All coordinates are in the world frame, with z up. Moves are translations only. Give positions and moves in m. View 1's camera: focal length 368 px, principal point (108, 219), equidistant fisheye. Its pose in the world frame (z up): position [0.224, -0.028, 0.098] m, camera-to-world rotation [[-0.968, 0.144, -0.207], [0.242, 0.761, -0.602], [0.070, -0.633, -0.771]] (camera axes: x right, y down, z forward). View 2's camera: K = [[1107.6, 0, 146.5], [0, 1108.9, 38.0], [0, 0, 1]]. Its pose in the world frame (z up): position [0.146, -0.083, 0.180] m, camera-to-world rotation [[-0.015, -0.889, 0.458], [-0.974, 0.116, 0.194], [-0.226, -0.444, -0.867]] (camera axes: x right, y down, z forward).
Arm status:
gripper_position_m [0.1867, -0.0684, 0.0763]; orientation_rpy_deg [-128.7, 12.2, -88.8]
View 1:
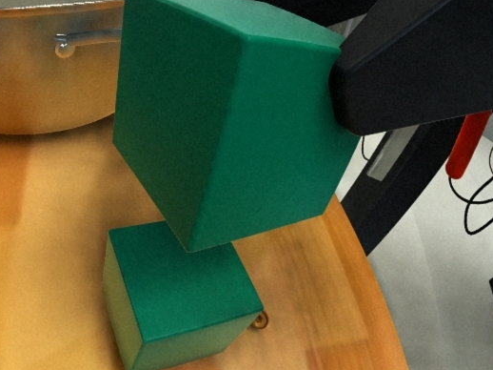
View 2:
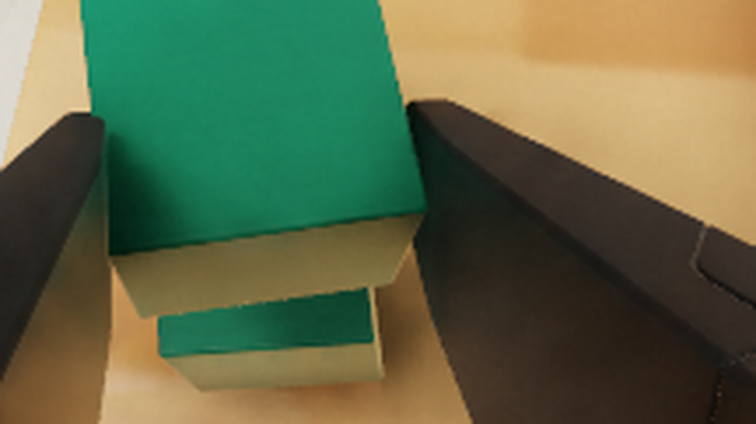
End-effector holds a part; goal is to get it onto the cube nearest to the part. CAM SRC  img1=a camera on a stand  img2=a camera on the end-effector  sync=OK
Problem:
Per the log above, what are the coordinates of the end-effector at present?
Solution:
[0.1867, -0.0684, 0.0763]

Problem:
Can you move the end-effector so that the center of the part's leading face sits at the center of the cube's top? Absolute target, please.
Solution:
[0.1869, -0.0661, 0.0500]
